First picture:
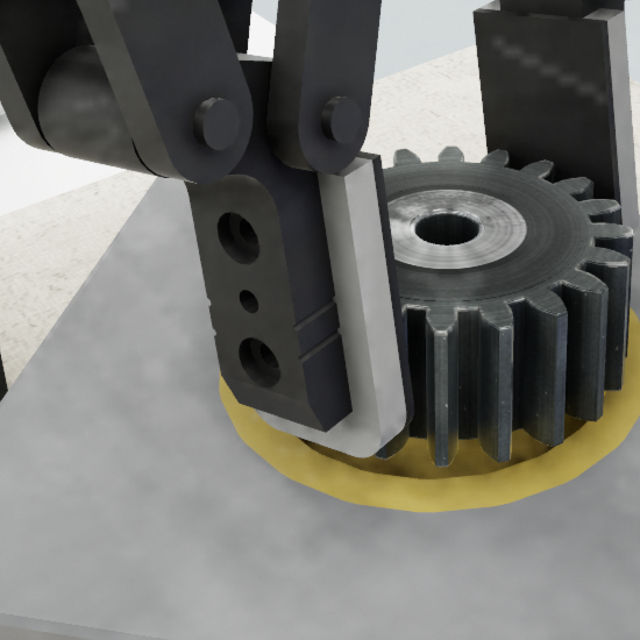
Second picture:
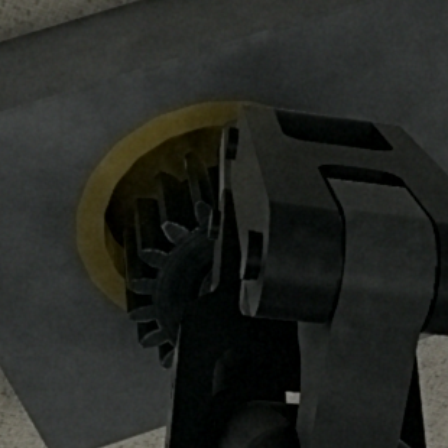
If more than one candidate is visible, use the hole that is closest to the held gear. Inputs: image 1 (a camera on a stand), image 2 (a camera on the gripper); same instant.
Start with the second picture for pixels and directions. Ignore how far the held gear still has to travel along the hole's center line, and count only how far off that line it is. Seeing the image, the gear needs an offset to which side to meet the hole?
The left

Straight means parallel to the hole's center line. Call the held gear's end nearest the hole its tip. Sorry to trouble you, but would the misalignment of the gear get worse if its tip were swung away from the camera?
Yes

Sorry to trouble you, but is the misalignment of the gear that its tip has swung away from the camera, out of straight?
Yes

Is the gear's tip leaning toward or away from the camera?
It's leaning away from the camera.

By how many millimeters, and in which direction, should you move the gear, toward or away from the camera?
3 mm toward the camera
